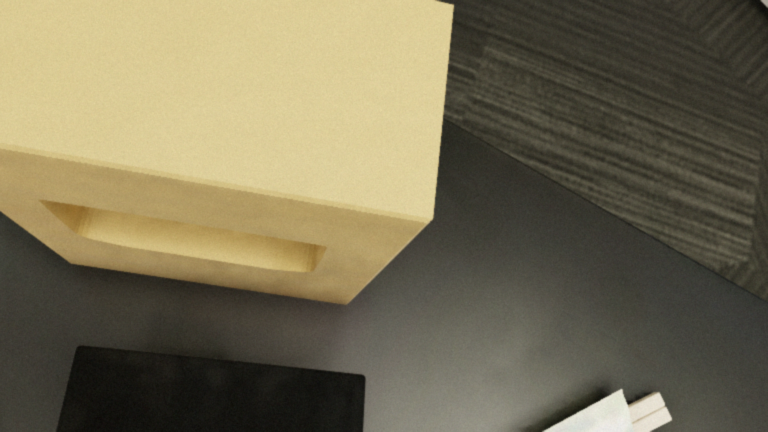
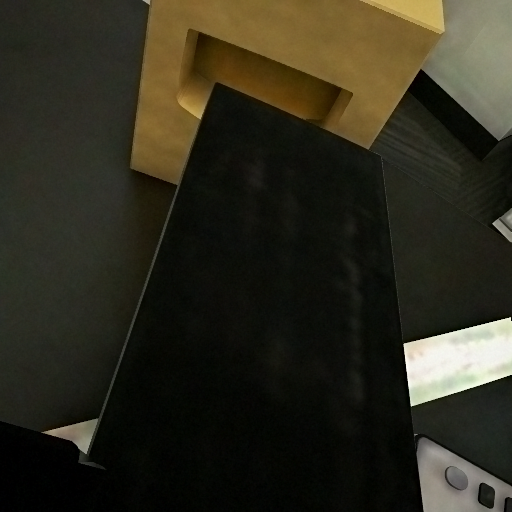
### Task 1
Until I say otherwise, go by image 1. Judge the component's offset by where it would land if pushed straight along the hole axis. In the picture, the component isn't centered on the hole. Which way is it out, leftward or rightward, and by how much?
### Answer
Rightward, 11.5 mm
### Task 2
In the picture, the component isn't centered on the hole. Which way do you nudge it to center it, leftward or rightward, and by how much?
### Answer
Leftward, 11.5 mm
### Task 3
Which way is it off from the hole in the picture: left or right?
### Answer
Right
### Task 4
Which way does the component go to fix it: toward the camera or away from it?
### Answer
Away from the camera, 4.1 mm.
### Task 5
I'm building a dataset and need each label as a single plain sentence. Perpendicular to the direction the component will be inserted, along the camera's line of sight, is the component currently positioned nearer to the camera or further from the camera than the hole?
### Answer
It is positioned nearer to the camera.
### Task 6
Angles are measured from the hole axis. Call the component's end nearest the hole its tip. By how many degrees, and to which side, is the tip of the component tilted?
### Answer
2° to the left
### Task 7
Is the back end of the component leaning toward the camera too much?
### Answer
Yes
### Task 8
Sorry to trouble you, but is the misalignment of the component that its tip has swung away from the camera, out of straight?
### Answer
Yes
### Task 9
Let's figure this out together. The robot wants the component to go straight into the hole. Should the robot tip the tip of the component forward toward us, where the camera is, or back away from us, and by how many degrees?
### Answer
Forward toward us, 7 degrees.
